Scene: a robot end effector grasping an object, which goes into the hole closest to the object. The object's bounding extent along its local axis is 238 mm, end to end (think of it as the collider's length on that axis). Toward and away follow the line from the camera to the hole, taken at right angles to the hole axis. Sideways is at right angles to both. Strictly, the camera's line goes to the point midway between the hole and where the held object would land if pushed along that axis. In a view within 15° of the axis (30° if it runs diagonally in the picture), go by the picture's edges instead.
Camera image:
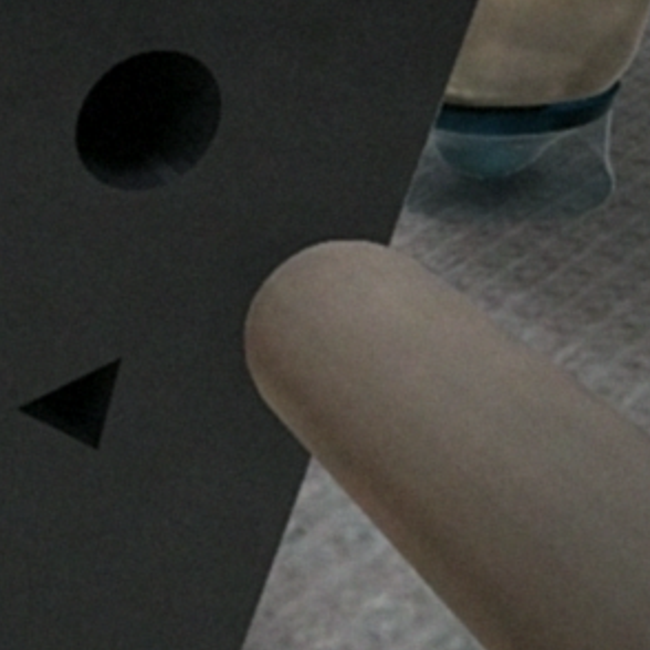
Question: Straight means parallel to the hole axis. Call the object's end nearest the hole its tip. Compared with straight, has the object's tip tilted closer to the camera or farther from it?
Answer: Farther from the camera.

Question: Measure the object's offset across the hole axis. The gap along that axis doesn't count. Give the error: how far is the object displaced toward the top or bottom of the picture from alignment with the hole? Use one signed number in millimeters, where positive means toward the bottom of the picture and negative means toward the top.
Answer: +2 mm

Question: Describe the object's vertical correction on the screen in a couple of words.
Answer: Move it up

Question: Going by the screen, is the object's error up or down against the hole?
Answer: The error is down on the screen.

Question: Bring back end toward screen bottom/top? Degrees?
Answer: Toward screen bottom, 2°
